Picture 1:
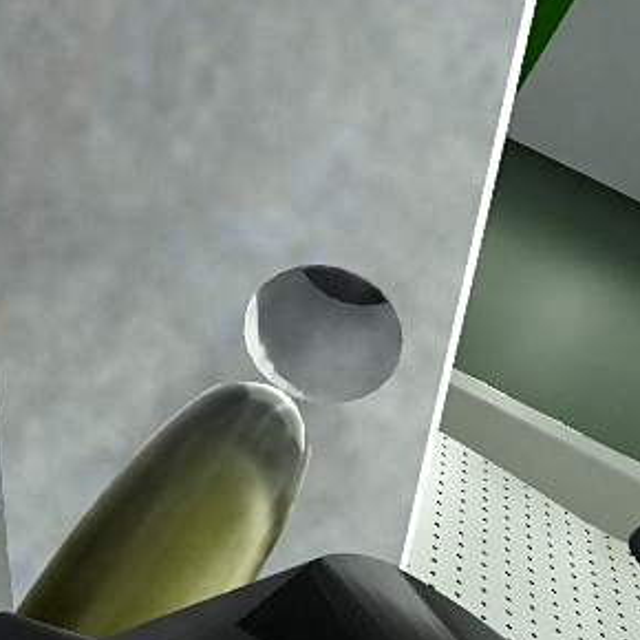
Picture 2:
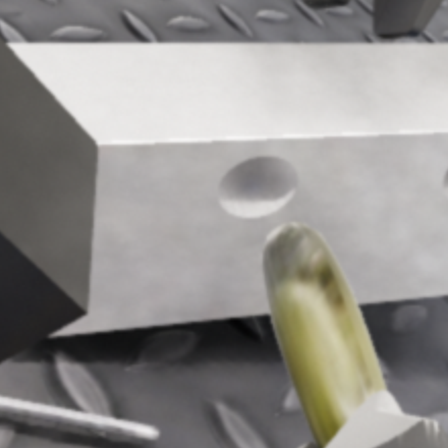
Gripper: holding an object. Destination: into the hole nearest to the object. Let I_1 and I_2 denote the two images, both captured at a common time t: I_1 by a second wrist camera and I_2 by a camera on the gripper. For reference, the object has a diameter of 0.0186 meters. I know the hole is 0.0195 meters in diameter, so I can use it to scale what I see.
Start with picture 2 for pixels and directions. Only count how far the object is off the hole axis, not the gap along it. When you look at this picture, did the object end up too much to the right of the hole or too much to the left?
right
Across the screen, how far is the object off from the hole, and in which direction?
2.9 mm to the right
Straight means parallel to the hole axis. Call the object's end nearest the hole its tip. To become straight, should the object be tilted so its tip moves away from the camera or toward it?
It should be tilted so its tip moves away from the camera.
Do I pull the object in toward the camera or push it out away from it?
Pull it in toward the camera, 5.1 mm.
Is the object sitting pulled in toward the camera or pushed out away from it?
Pushed out away from the camera, 5.1 mm.
